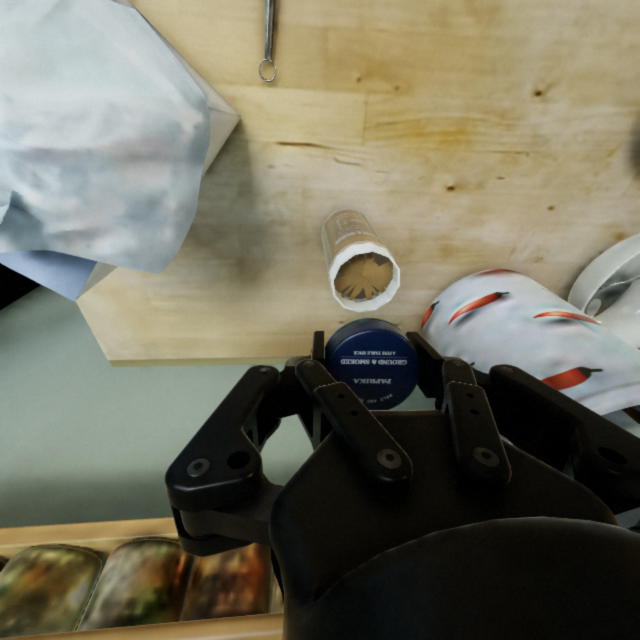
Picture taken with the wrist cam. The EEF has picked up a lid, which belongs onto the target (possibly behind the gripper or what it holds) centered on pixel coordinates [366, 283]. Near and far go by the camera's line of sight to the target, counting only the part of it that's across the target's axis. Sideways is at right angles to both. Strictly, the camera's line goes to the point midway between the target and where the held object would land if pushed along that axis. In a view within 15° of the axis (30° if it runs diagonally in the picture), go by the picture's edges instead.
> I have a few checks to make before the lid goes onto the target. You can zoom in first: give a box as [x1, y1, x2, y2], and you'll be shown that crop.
[240, 230, 460, 450]
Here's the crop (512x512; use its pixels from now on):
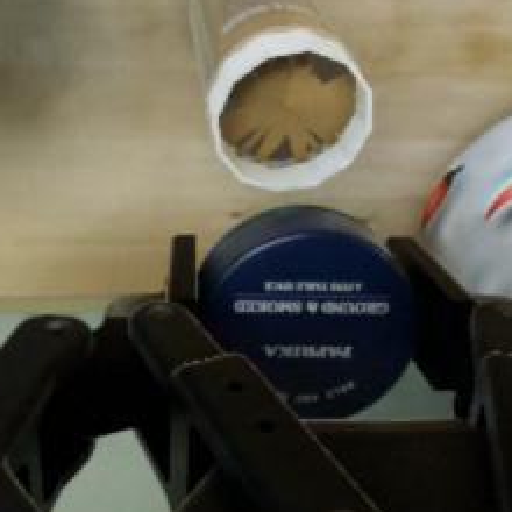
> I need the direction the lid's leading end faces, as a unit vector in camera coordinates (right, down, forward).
[-0.02, -0.33, 0.95]
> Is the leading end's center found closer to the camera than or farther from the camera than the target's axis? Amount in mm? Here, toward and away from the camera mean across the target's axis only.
22.8 mm farther
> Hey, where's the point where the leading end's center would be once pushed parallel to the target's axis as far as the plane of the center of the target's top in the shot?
(266, 203)
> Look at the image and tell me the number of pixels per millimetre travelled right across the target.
3.6
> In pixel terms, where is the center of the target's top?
(293, 123)
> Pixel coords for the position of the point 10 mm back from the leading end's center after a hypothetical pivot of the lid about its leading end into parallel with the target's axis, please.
(305, 332)
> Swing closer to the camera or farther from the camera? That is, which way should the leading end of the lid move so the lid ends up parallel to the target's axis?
closer
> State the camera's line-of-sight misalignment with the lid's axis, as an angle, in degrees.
29.1
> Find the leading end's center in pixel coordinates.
(296, 302)
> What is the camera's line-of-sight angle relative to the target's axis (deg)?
30.4
